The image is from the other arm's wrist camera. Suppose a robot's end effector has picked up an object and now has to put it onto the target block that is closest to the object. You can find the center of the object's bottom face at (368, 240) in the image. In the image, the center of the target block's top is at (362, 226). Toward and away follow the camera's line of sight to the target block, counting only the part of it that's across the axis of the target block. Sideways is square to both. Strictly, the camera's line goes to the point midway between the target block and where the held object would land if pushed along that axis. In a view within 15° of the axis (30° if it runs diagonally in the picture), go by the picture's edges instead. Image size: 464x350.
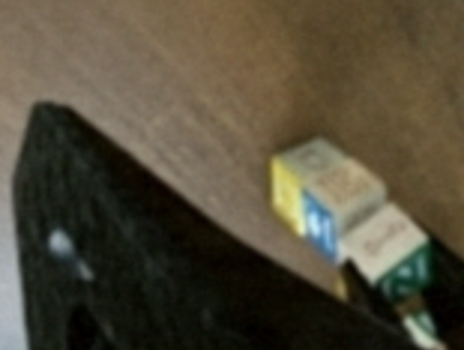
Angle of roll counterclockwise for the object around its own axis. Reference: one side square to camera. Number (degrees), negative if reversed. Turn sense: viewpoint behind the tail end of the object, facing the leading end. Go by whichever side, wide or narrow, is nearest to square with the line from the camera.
-19

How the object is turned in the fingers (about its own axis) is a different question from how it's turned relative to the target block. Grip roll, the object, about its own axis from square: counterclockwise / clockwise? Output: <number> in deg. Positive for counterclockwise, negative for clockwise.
+7

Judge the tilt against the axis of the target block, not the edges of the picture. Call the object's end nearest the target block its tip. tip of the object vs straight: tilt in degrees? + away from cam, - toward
-6°

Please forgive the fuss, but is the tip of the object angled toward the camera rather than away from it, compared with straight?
Yes

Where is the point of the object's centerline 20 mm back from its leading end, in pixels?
(392, 267)

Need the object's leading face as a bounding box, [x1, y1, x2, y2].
[336, 199, 397, 280]

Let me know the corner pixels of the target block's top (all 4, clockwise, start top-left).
(331, 216), (386, 183), (390, 235), (336, 267)

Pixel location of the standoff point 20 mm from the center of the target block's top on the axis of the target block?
(386, 248)

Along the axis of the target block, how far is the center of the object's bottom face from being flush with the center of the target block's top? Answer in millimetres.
4.6 mm

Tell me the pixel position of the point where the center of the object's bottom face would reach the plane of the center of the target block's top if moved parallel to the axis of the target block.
(362, 235)

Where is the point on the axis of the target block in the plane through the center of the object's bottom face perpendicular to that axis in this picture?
(367, 230)
